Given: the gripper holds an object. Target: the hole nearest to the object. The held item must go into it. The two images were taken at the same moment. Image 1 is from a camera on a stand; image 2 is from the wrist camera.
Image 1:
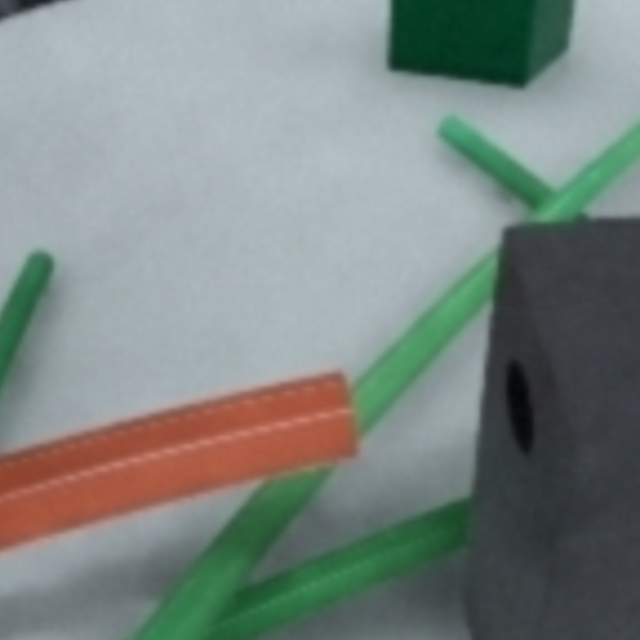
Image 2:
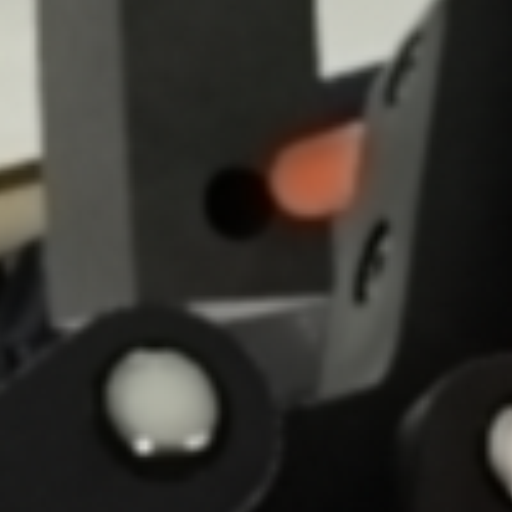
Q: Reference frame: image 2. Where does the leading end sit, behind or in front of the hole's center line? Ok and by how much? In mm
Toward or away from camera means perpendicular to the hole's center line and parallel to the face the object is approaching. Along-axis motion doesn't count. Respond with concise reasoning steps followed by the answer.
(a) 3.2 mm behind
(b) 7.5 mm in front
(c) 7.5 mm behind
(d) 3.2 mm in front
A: Image 2: leading end at (307, 179), hole at (239, 203)
Image 1: leading end at (347, 414), hole at (519, 407)
Let g be the gap along the axis, d the offset away from image 2's camera, and s the offset downward in image 2
s ≈ 0.0 mm
In image 2 it looks 7.6 mm out along the axis: 0.32 g + 0.95 d = 7.6
In image 1 it looks 14.5 mm out along the axis: 0.97 g + 0.19 d - 0.13 s = 14.5
Solving: g = 14.3 mm, d = 3.2 mm
Answer: a
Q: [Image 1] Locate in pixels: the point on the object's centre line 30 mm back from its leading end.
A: (7, 503)
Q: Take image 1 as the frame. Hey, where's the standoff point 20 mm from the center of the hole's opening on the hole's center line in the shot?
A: (284, 448)
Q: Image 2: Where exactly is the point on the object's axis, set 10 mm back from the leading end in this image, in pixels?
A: (332, 171)
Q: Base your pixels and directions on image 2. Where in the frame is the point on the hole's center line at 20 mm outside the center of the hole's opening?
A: (298, 182)
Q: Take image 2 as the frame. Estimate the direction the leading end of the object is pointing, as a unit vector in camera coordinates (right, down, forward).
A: [-0.43, 0.10, 0.90]
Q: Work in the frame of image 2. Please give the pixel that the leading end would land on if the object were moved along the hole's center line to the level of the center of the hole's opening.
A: (264, 194)
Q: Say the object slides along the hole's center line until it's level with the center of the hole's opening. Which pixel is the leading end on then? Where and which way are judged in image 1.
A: (509, 387)
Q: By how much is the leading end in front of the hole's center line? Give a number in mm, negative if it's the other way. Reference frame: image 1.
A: -2.6
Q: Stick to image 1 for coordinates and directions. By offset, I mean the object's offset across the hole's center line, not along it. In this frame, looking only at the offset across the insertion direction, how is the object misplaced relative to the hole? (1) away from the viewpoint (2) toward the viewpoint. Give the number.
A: 1
